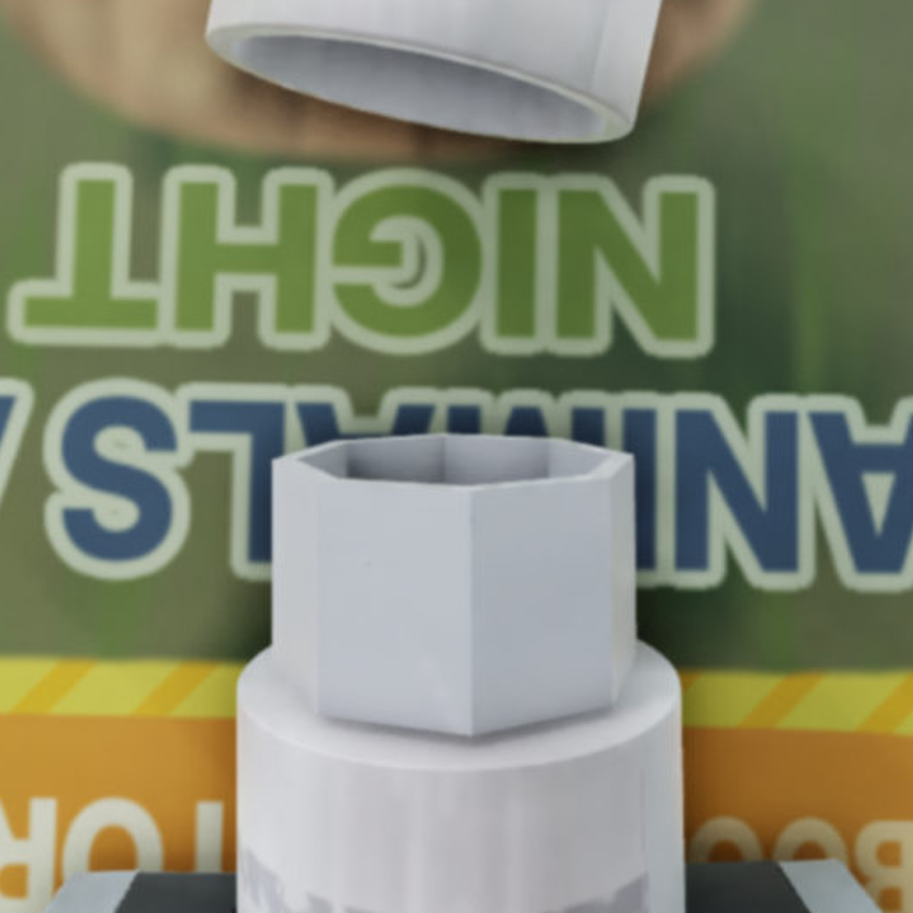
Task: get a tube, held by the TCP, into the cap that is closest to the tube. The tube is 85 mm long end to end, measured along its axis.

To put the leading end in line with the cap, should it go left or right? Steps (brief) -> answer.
Leading end at (455, 456), cap at (419, 93)
Gap along the axis ≈ 23.3 mm
Pushed straight in, it lands at (524, 113)
Its miss has a component of 106.3 px right
Scale that way ≈ 14.91 px/mm
Offset = 106.3 / 14.91 = 7.1 mm
Answer: left
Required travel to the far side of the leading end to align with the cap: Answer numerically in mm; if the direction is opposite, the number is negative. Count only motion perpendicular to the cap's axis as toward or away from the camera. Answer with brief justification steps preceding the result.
Leading end at (455, 456), cap at (419, 93)
Gap along the axis ≈ 23.3 mm
Pushed straight in, it lands at (524, 113)
Its miss has a component of 1.0 px to the near side
Scale that way ≈ 2.59 px/mm
Offset = 1.0 / 2.59 = 0.4 mm
Answer: 0.4
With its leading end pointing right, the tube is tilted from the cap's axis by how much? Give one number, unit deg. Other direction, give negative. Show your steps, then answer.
Leading end at (455, 456)
20 mm back along its center line: (458, 762)
If it were straight, that would be at (394, 754)
The difference has a component of 63.3 px right
At about 15.2 px/mm, that's 63.3 / 15.2 = 4.2 mm
Its tail end leans asin(4.2 / 20) = 12° that way, so its leading end points left
Answer: -12
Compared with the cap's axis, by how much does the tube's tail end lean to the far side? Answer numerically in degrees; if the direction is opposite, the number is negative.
-1
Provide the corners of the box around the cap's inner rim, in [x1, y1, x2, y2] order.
[234, 35, 605, 138]
